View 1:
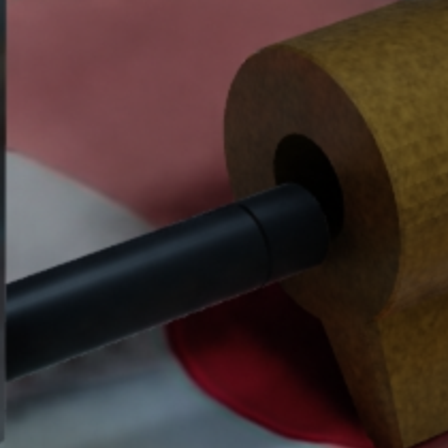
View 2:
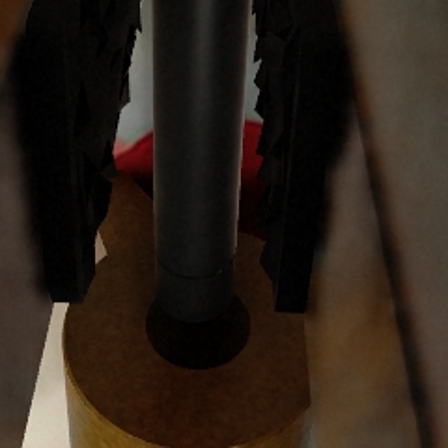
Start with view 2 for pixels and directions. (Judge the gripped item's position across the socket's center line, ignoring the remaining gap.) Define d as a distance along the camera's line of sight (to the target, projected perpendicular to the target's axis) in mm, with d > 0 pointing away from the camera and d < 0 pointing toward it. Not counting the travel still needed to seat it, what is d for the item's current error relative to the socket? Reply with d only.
4.6
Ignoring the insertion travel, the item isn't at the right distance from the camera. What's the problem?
It's too far from the camera.
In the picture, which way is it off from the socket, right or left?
left
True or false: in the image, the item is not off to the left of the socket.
False
